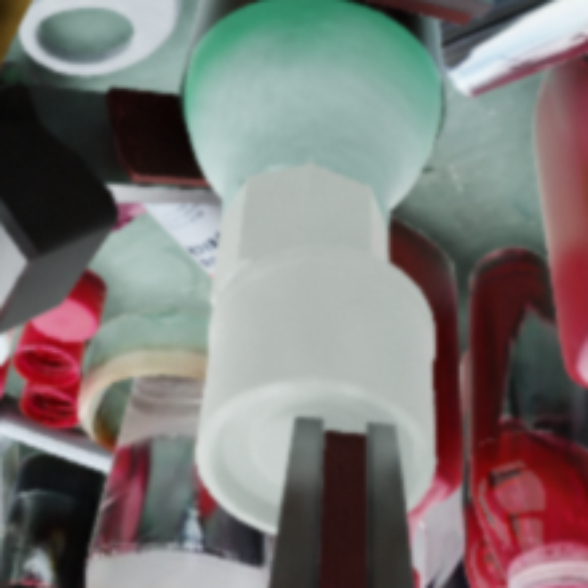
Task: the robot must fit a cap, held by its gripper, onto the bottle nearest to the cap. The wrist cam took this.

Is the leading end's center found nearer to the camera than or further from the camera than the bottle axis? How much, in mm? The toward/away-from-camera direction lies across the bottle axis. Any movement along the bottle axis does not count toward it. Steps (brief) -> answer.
Leading end at (322, 330), bottle at (299, 308)
Gap along the axis ≈ 5.3 mm
Pushed straight on, it lands at (323, 301)
Its miss has a component of 8.5 px nearer to the camera
Scale that way ≈ 4.44 px/mm
Offset = 8.5 / 4.44 = 1.9 mm
So: Nearer, 1.9 mm
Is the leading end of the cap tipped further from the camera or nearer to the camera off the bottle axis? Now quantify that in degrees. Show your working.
If it were straight, the cap would be seen about 52° from end-on
It's seen about 40° from end-on
Its back end leans 52 - 40 = 12° nearer to the camera, so its leading end points further from the camera
So: Further, 12 degrees
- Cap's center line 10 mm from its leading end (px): (319, 378)
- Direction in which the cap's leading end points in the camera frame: [0.03, -0.62, 0.78]
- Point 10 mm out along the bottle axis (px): (295, 364)
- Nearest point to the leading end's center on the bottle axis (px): (297, 337)
